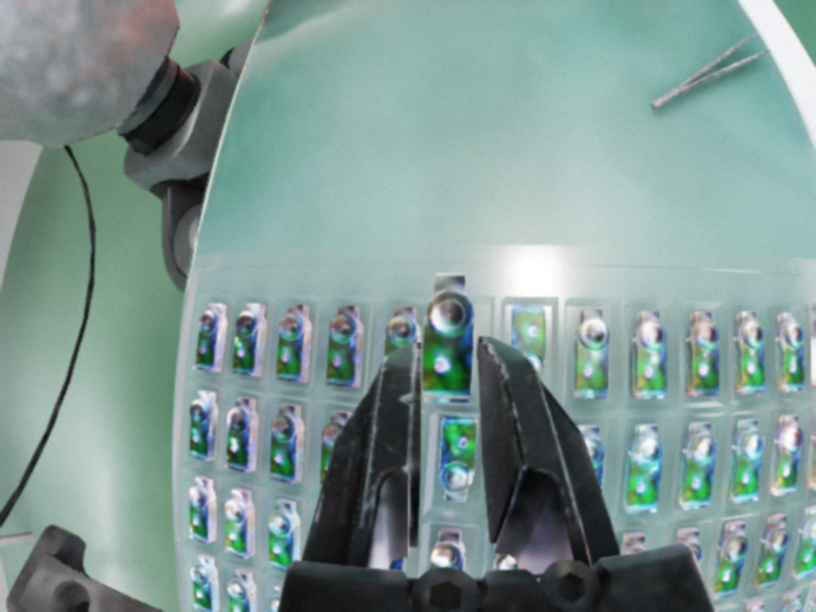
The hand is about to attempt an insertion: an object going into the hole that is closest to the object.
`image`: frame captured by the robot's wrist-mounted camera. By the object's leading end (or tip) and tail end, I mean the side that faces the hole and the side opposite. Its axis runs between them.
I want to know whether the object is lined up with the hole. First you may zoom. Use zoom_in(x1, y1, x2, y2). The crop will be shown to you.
zoom_in(350, 230, 580, 460)
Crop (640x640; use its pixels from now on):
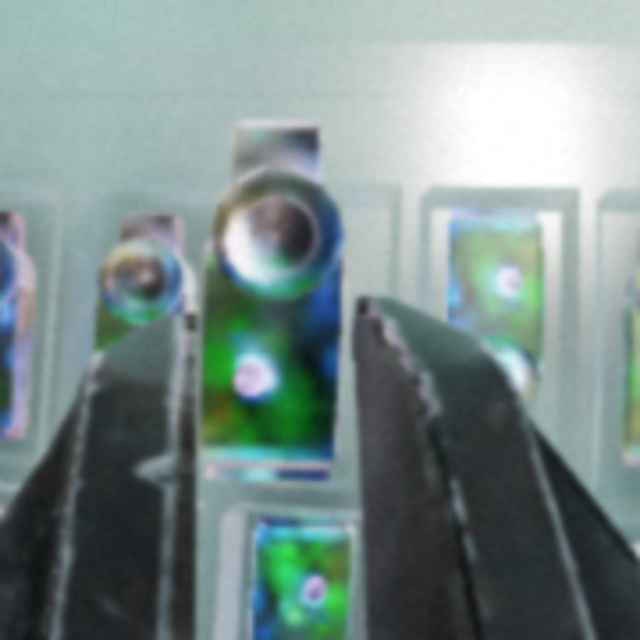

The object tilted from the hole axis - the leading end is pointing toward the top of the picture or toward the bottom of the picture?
up

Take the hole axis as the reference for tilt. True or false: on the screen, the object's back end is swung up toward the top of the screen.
False

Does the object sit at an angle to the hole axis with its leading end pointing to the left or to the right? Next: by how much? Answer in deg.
11° left

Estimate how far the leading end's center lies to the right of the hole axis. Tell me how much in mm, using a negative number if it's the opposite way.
0

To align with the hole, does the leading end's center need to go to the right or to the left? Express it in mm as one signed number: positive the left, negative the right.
0

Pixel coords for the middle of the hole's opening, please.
[314, 334]

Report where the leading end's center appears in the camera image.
[269, 291]

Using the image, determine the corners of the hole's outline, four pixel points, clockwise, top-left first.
[242, 182], [401, 184], [389, 493], [224, 484]

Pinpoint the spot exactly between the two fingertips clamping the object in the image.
[270, 318]

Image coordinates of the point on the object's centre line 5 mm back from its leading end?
[273, 301]

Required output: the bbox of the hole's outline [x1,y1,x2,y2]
[224, 182, 401, 493]

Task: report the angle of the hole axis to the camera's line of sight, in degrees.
8

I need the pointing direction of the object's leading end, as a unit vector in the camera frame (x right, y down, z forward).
[0.04, -0.11, 0.99]

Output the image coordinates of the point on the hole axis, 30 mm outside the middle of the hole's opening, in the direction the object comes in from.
[285, 306]

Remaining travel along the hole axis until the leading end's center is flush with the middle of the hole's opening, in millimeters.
Unclear from nearly end-on: about 35 to 50 mm. A look from the side would help.

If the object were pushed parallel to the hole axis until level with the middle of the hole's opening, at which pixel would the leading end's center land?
[313, 333]
